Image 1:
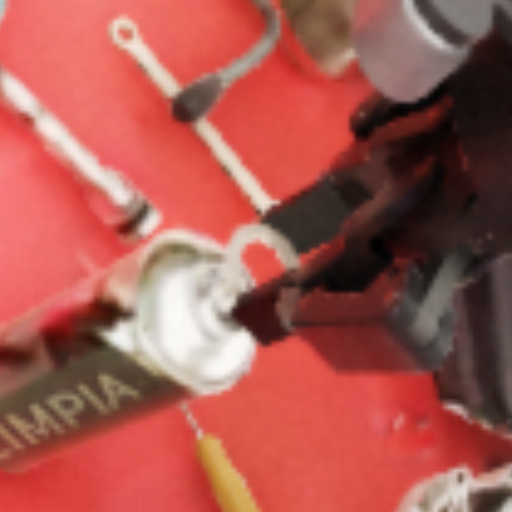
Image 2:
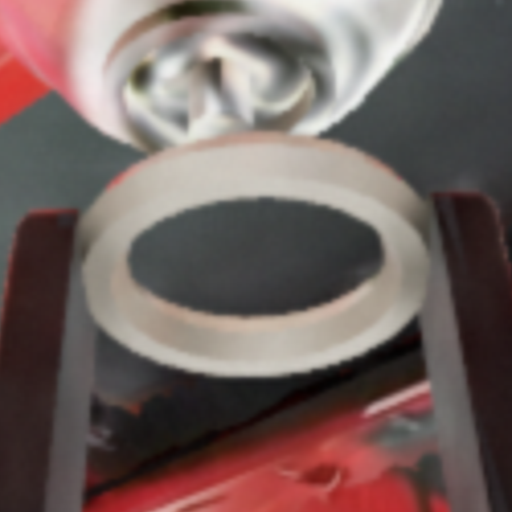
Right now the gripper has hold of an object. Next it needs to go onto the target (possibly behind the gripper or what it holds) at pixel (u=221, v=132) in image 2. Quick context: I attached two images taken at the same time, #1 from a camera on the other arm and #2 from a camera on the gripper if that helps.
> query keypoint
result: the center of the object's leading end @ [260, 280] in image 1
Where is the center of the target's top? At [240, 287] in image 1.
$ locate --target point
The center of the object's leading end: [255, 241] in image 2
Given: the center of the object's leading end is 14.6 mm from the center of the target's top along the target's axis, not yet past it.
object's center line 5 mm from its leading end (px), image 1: [269, 275]
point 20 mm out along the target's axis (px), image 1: [274, 269]
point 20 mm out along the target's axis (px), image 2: [226, 283]
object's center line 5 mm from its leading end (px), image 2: [256, 281]
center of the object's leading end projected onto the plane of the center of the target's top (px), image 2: [249, 135]
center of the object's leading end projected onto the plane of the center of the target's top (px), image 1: [236, 292]
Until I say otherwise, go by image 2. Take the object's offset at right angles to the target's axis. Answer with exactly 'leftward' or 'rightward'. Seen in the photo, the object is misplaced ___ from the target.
rightward
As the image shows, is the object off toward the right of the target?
Yes
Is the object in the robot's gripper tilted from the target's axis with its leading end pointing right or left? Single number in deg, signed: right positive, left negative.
1
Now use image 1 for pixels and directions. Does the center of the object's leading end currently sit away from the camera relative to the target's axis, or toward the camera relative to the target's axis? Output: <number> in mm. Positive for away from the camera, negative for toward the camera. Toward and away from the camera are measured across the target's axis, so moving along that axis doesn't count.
-3.3
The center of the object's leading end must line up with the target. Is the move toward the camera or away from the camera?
away
